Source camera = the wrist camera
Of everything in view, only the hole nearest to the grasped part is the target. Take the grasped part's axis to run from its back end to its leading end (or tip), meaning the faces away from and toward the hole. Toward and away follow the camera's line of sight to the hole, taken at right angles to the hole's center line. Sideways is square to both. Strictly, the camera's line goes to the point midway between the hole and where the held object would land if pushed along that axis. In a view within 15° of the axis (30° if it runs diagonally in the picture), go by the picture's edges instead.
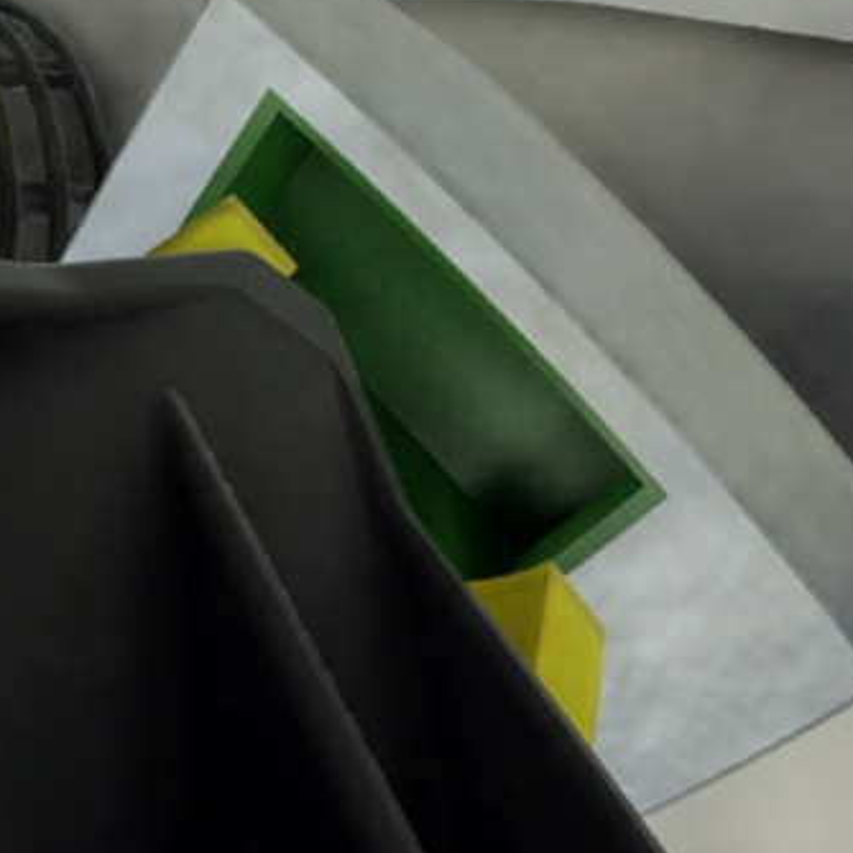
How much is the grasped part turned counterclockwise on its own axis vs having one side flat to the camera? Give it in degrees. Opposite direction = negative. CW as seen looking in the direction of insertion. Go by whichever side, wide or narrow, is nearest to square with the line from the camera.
-21

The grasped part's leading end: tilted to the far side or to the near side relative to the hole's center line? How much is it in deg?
far side, 11 deg

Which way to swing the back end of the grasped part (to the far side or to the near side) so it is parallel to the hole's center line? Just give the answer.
far side

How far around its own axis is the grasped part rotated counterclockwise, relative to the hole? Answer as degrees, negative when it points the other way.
-8

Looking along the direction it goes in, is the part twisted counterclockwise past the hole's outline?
No.

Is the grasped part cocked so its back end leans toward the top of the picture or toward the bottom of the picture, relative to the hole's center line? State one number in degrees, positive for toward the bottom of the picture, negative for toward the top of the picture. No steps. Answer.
10

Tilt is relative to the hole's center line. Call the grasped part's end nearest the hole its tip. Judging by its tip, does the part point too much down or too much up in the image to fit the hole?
up

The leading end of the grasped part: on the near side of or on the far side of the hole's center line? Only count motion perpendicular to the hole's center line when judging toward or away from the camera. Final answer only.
near side

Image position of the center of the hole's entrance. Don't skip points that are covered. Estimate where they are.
(384, 374)

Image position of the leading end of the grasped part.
(330, 492)

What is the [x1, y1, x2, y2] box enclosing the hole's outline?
[163, 108, 645, 621]

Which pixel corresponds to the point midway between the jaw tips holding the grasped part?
(154, 379)

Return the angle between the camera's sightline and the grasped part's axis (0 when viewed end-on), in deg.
32 deg

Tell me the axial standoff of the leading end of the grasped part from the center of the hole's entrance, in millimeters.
24.1 mm

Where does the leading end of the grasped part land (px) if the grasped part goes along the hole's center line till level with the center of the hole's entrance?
(424, 414)

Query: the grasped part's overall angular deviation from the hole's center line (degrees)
15 deg
